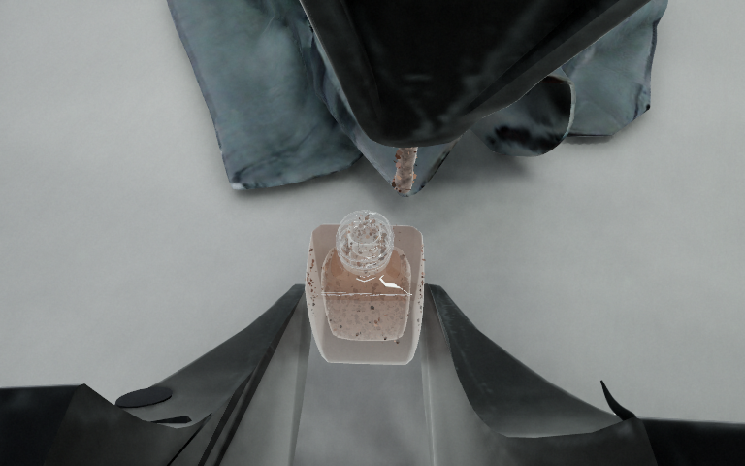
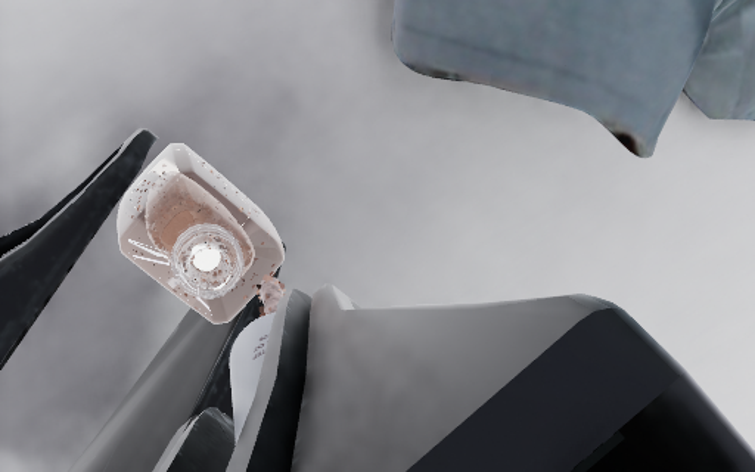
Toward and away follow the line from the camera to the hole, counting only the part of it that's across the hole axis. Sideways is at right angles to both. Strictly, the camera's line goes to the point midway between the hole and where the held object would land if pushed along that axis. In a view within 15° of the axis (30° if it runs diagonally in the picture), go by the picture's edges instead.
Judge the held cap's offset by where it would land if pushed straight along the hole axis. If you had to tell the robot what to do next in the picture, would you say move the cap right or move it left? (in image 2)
I'd say move it left.
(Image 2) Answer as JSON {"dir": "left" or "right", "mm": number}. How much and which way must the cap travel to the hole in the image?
{"dir": "left", "mm": 8}
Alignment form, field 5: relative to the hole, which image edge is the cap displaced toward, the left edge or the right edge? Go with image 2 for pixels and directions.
Right edge
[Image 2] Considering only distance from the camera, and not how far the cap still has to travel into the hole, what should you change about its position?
Move it closer to the camera
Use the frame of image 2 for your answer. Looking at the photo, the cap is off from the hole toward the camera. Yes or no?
No
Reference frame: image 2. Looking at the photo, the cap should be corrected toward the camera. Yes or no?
Yes
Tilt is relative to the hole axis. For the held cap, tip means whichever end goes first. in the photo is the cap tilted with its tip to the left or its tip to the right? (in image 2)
right
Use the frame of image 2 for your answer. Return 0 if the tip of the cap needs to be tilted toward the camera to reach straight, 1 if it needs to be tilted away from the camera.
1
